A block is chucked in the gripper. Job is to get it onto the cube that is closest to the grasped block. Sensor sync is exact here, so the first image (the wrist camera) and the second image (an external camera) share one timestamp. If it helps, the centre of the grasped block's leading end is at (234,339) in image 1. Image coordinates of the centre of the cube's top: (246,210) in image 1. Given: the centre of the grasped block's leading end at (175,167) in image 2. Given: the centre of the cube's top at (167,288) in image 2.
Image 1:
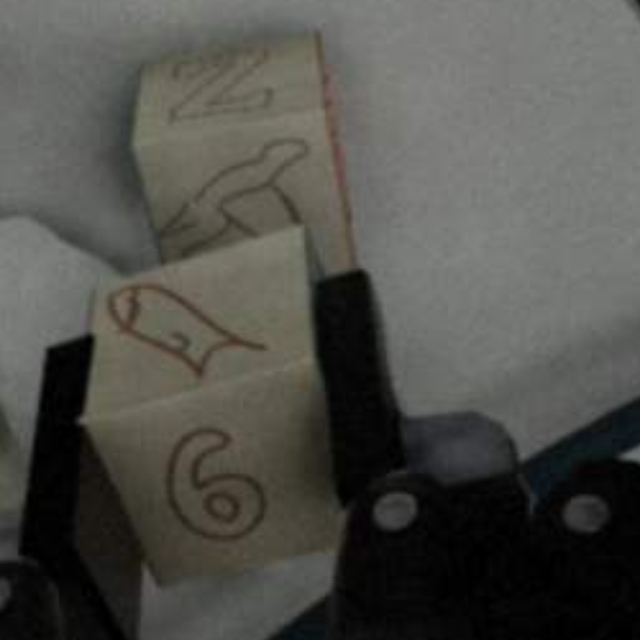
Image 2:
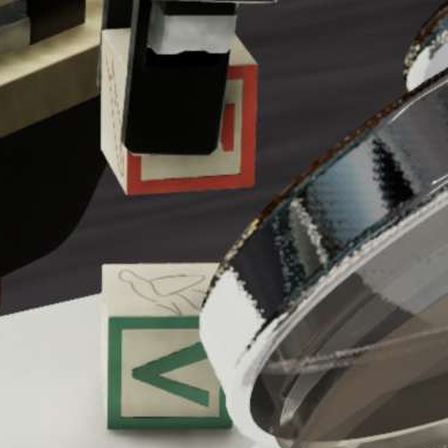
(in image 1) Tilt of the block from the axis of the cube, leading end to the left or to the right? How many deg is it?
0.6° left
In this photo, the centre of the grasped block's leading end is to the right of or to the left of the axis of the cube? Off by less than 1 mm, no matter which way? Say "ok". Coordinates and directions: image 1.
left
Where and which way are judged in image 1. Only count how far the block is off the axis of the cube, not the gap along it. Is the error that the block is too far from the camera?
Yes
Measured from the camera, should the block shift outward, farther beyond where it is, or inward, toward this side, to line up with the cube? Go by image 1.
Inward
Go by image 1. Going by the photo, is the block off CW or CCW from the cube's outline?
It's off 8.7° CCW.
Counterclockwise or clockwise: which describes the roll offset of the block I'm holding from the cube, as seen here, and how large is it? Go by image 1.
Counterclockwise, 8.7°.
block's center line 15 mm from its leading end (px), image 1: (234,408)
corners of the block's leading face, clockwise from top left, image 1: (91,286), (306,221), (370,390), (169,445)
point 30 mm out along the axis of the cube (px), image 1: (246,324)
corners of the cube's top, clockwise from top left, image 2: (101,263), (225,261), (236,315), (106,316)
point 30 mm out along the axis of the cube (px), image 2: (169,170)
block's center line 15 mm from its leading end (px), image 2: (177,106)
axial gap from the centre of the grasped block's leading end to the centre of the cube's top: 31 mm
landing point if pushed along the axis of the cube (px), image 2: (173,291)
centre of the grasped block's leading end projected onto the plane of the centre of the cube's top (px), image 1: (236,219)
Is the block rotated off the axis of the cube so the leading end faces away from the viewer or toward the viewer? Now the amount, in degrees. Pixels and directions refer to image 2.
0.6° toward
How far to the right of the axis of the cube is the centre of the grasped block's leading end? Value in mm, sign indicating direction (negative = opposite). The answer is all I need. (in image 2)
1
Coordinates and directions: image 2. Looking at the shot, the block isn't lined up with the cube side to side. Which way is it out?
Right
